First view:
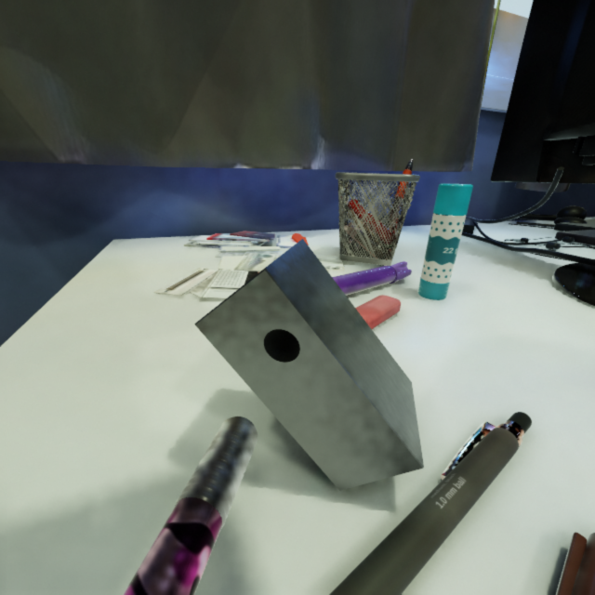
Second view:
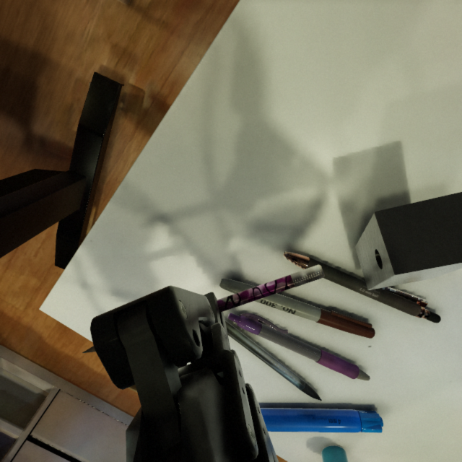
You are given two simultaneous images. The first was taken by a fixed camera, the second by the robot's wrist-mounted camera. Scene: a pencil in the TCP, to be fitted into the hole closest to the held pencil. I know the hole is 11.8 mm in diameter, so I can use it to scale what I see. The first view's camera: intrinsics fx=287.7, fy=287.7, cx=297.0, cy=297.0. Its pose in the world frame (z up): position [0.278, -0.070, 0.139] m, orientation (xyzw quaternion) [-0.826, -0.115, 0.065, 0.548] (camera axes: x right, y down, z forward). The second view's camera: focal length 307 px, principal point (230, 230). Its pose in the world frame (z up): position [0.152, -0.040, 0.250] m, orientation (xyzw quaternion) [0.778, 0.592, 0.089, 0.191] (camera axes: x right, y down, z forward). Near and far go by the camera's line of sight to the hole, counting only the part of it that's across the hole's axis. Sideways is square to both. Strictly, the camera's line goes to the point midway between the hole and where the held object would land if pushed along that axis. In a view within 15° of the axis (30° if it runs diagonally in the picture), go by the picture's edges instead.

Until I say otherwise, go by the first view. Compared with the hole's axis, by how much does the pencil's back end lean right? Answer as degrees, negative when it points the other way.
2
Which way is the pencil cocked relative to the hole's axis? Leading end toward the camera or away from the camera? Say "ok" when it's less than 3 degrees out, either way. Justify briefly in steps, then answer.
Leading end at (240, 430)
20 mm back along its center line: (193, 526)
If it were straight, that would be at (183, 532)
The difference has a component of 8.8 px toward the camera
At about 3.23 px/mm, that's 8.8 / 3.23 = 2.7 mm
Its back end leans asin(2.7 / 20) = 8° that way, so its leading end points away from the camera
=> Away
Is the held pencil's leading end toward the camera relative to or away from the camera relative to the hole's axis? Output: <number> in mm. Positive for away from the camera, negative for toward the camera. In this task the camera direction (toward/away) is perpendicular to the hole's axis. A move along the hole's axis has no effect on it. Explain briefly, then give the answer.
The first view: leading end at (240, 430), hole at (281, 346)
The second view: leading end at (322, 270), hole at (378, 259)
Let g be the gap along the axis, d the offset away from the first view's camera, and s the offset to the right in the first view
s ≈ 1.7 mm
In the first view it looks 19.7 mm out along the axis: 0.6 g + 0.8 d - 0.01 s = 19.7
In the second view it looks 31.2 mm out along the axis: 0.98 g + 0.12 d + 0.19 s = 31.2
Solving: g = 31.4 mm, d = 1.1 mm
=> 1.1
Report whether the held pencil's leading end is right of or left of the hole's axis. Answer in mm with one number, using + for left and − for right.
-1.7
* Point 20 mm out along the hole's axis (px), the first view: (256, 388)
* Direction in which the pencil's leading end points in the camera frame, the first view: [0.17, -0.28, 0.94]
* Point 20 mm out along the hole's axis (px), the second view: (342, 266)
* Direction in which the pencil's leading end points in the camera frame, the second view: [0.93, -0.35, -0.13]
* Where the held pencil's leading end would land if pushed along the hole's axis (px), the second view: (377, 259)
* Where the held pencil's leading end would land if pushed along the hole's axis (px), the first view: (284, 351)
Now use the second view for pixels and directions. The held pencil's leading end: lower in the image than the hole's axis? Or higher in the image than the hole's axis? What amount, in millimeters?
0.1 mm lower
